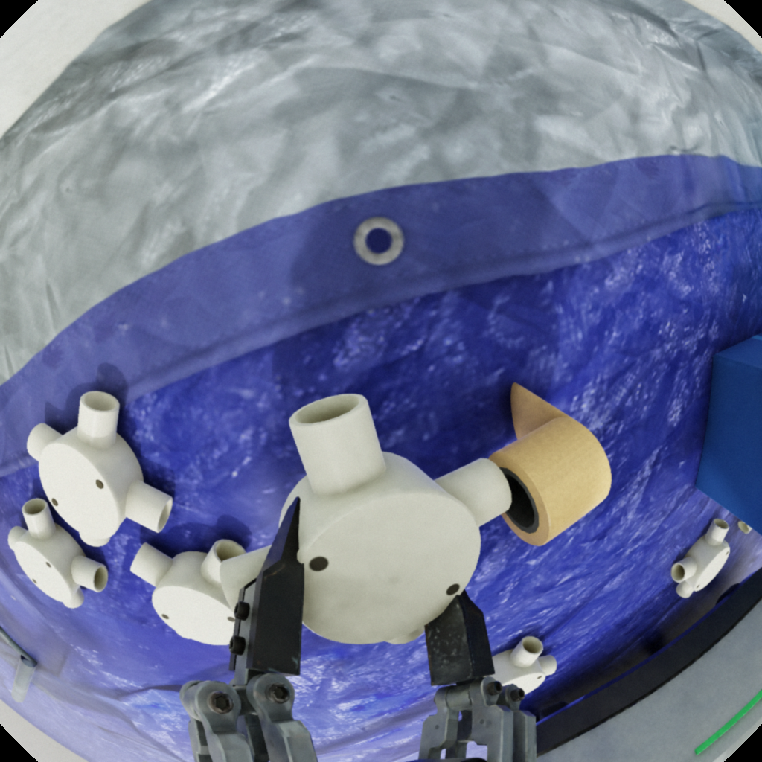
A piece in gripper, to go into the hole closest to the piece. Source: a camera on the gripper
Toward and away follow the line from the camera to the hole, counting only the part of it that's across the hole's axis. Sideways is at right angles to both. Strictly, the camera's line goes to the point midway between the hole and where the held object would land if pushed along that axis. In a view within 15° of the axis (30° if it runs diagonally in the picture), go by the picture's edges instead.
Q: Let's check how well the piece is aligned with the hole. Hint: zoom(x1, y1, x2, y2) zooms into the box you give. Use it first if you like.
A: zoom(180, 340, 530, 690)
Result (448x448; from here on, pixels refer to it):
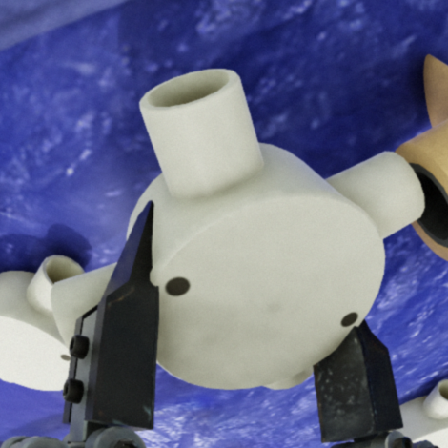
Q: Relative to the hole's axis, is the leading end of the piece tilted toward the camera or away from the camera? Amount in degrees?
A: 4° away
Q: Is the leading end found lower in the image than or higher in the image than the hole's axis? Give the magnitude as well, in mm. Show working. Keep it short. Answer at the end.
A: Leading end at (401, 185), hole at (429, 206)
Gap along the axis ≈ 4.2 mm
Pushed straight in, it lands at (412, 179)
Its miss has a component of 31.8 px up in the image
Scale that way ≈ 3.03 px/mm
Offset = 31.8 / 3.03 = 10.5 mm
Answer: 10.5 mm higher
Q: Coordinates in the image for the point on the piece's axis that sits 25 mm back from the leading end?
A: (335, 219)
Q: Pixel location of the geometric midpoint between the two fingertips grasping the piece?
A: (245, 232)
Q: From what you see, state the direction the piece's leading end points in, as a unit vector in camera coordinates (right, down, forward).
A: [0.91, -0.31, 0.28]
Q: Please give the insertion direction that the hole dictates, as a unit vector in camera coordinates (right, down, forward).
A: [0.91, -0.35, 0.22]
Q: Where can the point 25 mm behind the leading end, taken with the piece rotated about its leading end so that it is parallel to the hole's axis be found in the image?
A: (334, 220)
